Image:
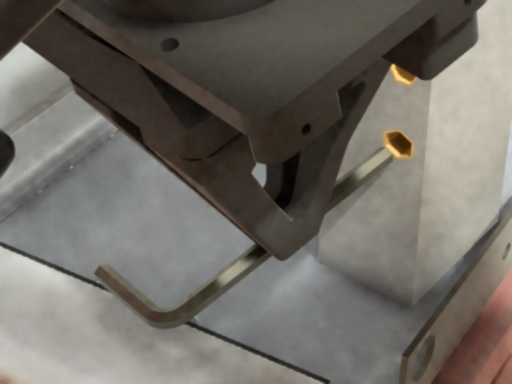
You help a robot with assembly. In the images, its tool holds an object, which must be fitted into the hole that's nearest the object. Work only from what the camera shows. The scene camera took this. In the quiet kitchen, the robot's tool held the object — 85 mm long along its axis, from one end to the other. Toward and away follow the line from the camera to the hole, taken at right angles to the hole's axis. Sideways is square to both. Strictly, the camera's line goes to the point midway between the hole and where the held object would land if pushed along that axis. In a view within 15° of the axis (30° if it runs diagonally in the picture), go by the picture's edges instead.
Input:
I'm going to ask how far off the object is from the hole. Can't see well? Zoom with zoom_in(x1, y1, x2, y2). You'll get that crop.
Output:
zoom_in(320, 90, 440, 210)
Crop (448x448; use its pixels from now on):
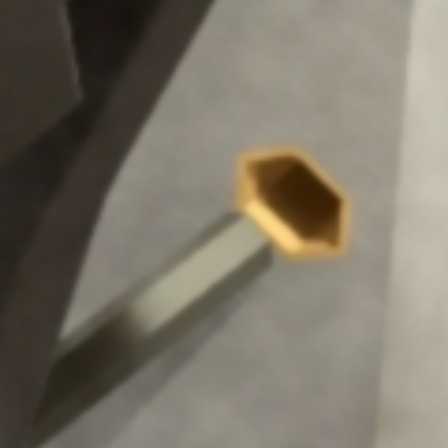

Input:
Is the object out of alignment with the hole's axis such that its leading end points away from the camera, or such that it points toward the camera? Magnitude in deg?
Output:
Toward, 17°

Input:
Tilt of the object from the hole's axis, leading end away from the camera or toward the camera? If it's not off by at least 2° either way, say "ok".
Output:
Toward

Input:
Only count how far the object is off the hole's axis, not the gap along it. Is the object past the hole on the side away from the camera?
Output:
Yes
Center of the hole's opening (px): [292, 204]
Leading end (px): [250, 238]
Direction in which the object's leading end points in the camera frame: [0.75, -0.55, 0.38]
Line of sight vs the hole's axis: 45°

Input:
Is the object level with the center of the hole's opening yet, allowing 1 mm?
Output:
Yes
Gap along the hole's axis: 0.7 mm
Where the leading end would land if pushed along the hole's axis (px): [255, 234]
